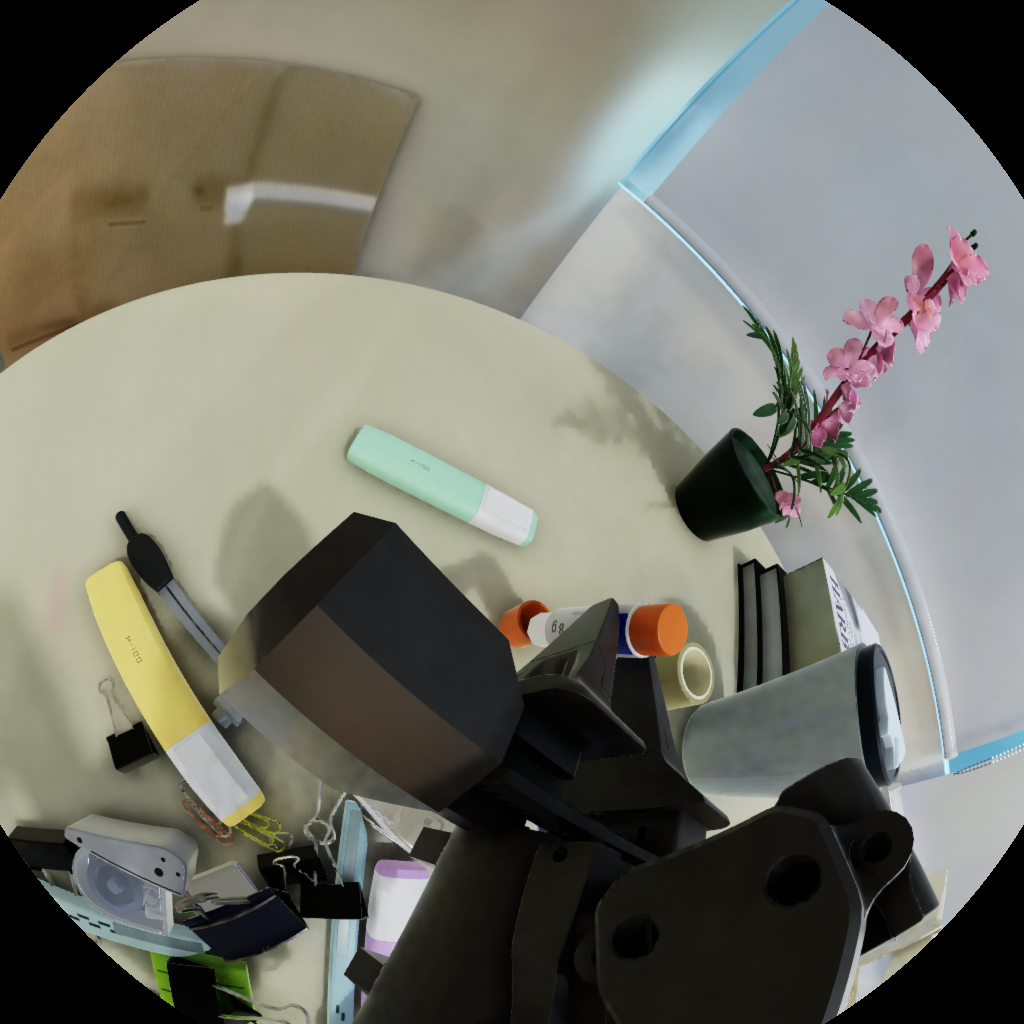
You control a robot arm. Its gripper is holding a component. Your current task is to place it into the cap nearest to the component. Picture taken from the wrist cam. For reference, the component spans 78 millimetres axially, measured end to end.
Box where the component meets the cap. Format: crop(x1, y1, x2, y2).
crop(490, 560, 590, 660)
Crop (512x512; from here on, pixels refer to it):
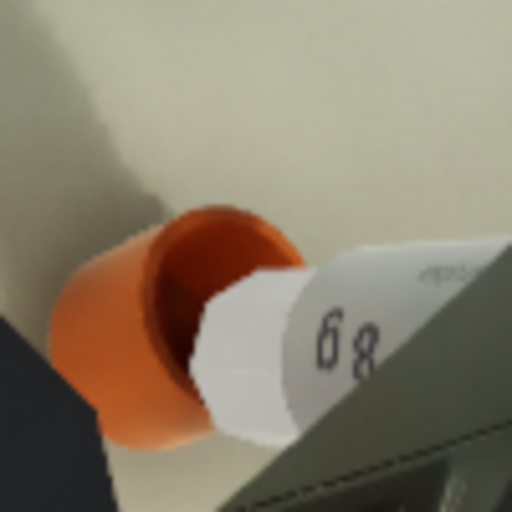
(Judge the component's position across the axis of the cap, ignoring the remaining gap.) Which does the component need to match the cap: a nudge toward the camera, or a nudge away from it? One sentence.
It needs a nudge away from the camera.
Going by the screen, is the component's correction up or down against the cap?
The correction is up on the screen.
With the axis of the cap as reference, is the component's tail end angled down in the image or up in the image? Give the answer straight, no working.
Down
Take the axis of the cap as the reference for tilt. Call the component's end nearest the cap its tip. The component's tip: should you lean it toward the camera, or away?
toward
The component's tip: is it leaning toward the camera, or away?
away
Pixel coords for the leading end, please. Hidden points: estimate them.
(264, 358)
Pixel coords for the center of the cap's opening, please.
(234, 310)
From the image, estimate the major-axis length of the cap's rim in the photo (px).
186 px
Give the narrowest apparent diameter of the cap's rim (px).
150 px
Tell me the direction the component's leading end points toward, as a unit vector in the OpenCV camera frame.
[-0.52, 0.22, 0.83]
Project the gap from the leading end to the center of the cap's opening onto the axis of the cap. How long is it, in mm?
4 mm
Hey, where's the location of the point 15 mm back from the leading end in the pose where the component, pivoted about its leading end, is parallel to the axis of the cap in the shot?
(359, 320)
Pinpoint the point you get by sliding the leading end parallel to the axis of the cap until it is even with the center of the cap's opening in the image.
(239, 368)
